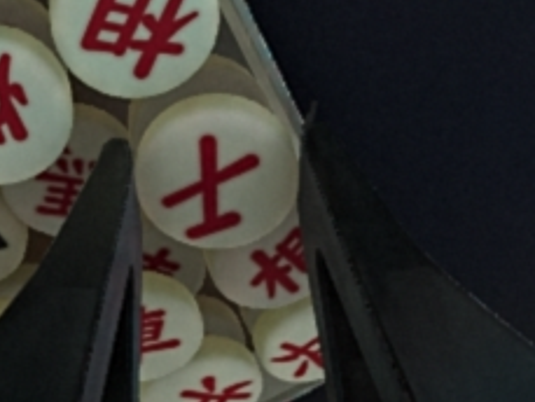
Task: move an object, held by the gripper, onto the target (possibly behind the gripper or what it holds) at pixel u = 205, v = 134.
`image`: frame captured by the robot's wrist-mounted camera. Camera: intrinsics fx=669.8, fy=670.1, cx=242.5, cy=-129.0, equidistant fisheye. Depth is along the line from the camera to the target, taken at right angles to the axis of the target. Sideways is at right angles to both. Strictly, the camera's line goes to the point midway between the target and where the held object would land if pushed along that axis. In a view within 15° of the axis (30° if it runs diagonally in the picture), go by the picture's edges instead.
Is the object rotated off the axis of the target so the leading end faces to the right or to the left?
right
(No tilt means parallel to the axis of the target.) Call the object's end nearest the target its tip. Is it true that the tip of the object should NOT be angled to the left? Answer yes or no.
no
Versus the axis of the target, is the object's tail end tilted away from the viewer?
no
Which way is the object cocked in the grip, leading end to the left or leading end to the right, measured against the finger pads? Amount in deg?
0 degrees
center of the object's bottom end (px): [216, 160]
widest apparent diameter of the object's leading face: 155 px
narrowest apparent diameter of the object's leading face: 133 px
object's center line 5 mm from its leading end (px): [216, 174]
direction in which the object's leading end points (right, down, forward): [-0.06, -0.04, 1.00]
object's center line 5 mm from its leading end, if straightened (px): [223, 175]
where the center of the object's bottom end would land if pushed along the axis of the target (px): [204, 137]
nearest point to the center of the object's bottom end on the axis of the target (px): [217, 157]
